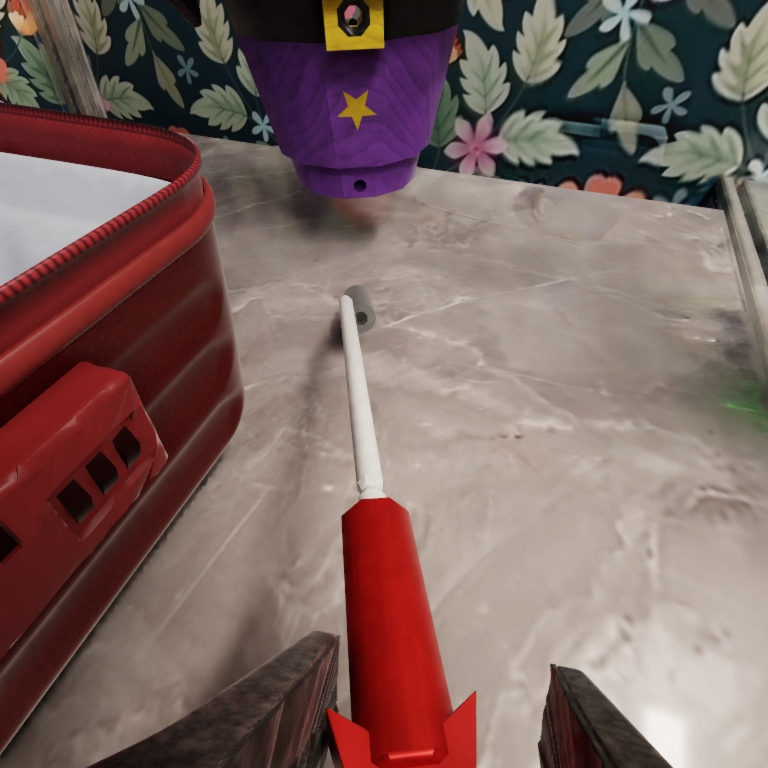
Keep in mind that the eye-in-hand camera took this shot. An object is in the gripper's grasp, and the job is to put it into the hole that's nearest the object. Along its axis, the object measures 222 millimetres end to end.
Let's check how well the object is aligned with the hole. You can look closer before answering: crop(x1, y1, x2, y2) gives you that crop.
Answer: crop(290, 230, 400, 340)
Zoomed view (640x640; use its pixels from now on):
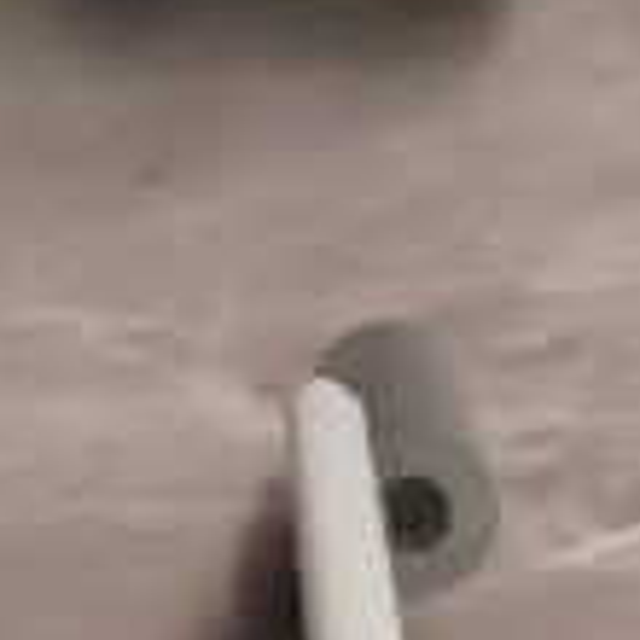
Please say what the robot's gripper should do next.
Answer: Swing the object's tail end 3° nearer to the camera, pivoting on its leading end. Shift the object 5.7 mm to the right and 13.0 mm further from the camera. Then slide it straight in.
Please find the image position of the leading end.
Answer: (319, 388)
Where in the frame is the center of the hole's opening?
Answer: (411, 515)
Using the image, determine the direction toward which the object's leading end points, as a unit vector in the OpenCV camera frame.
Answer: [-0.11, -0.47, 0.88]
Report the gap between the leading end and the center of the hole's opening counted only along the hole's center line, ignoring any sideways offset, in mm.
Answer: 3.3 mm
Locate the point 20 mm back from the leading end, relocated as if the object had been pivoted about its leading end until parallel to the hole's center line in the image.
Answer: (328, 459)
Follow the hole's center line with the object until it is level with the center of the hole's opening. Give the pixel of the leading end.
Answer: (318, 377)
